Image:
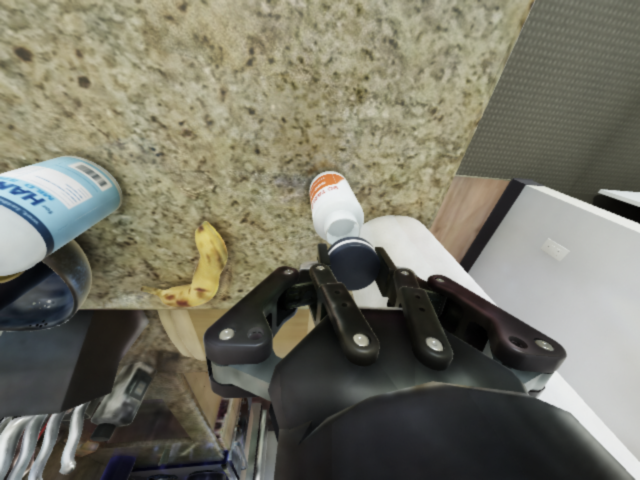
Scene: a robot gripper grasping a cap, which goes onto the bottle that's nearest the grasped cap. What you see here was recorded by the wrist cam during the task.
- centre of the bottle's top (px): x=342, y=233
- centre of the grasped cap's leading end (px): x=350, y=259
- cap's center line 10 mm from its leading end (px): x=352, y=266
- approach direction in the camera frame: [-0.09, -0.57, 0.82]
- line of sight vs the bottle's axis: 35°
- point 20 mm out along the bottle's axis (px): x=347, y=247
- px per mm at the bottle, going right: 1.1
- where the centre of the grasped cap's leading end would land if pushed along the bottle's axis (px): x=343, y=235
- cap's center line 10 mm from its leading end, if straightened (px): x=353, y=268

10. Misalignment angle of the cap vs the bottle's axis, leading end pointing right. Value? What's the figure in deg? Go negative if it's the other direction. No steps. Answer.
1

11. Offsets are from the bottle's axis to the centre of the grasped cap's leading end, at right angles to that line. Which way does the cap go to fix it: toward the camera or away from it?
Toward the camera, 2.1 mm.

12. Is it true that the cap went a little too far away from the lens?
Yes

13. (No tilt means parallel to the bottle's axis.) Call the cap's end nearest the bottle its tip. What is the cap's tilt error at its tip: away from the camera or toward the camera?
The tip is off by 10° away from the camera.

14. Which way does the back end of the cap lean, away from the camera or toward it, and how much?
Toward the camera, 10 degrees.
